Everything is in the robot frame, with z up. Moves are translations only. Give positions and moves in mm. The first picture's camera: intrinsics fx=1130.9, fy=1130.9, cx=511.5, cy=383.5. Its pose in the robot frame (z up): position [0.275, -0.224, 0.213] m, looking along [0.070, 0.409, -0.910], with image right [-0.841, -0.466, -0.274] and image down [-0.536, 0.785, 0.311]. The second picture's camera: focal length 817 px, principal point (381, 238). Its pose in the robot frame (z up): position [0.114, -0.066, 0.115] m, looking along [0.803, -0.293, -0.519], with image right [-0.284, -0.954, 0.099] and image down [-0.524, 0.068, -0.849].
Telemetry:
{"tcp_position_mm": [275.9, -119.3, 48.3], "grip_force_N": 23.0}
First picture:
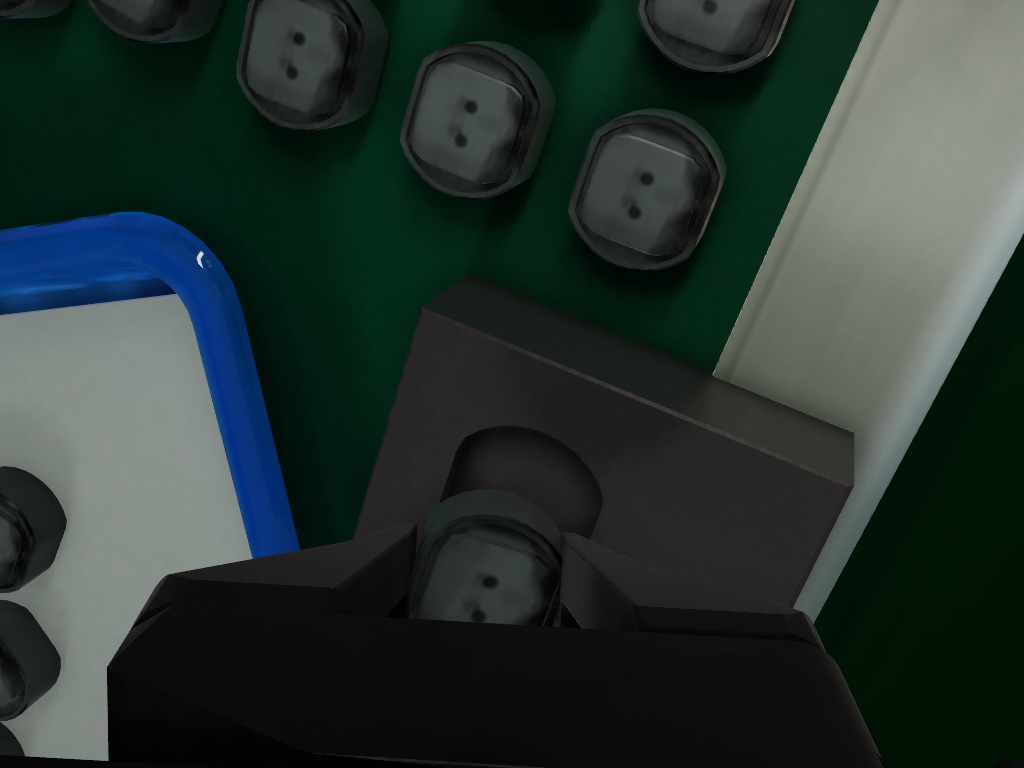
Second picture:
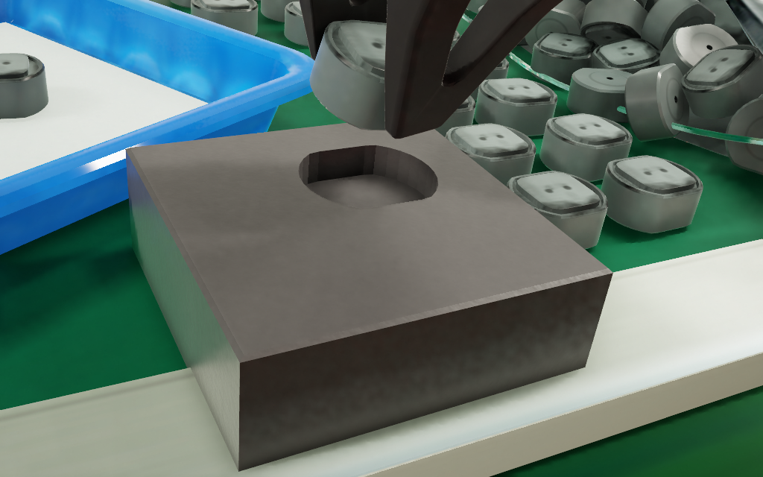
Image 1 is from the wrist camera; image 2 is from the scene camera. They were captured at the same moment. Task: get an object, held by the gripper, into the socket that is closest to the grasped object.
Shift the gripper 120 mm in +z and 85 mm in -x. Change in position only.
[-85.0, 0.0, 120.0]
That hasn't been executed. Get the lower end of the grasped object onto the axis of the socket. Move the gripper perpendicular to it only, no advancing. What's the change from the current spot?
[0.8, -1.8, 0.0]
